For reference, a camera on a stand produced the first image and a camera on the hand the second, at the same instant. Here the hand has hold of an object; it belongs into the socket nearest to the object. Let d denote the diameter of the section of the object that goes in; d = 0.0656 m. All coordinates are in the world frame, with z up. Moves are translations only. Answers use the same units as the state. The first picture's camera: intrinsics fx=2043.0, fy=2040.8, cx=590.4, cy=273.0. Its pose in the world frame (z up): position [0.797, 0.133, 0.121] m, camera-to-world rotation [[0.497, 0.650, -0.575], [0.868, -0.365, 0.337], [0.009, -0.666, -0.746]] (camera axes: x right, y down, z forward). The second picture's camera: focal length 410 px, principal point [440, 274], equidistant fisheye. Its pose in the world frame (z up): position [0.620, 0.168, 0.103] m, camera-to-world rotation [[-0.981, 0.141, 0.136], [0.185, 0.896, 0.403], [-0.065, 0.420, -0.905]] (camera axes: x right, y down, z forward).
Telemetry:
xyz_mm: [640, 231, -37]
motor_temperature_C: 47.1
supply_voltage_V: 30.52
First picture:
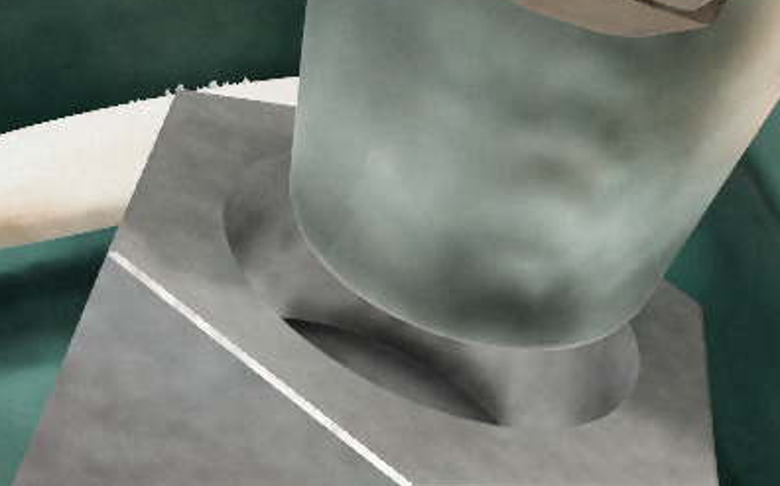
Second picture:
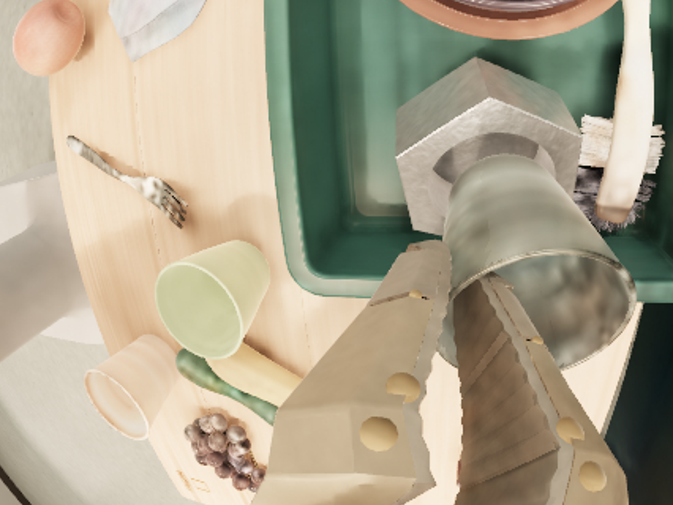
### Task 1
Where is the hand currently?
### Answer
[640, 231, -37]

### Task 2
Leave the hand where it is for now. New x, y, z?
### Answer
[640, 231, -37]

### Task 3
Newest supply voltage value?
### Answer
30.52 V
